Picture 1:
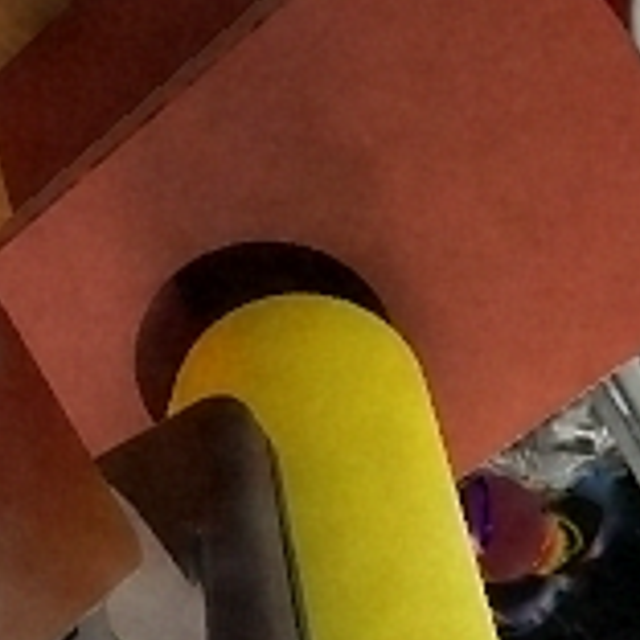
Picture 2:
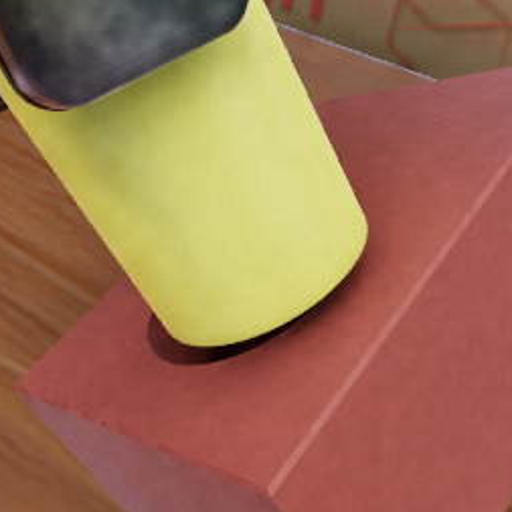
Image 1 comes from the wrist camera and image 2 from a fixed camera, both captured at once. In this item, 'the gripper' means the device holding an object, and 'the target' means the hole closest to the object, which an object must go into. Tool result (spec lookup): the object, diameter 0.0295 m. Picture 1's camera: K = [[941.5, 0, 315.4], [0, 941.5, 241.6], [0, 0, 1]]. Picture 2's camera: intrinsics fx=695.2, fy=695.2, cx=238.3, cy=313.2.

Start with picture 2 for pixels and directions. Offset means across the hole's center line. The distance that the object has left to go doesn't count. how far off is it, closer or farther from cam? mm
closer, 4.8 mm
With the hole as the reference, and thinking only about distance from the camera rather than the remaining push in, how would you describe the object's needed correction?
Further from the camera
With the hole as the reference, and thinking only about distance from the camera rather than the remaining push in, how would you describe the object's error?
Closer to the camera than the target
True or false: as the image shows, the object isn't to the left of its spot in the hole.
True
